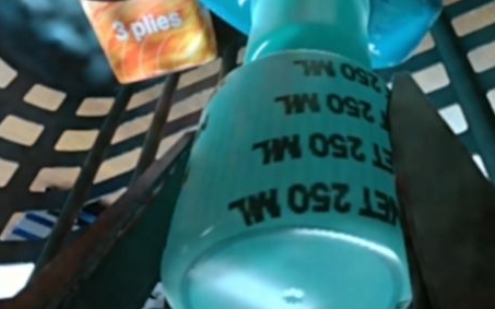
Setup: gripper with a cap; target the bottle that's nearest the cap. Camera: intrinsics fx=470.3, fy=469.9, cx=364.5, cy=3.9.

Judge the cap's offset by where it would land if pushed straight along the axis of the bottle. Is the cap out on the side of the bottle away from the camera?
Yes
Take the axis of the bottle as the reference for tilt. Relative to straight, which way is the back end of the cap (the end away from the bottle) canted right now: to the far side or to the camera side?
Far side
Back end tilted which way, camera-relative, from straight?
Away from the camera.
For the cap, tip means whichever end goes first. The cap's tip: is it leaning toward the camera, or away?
toward
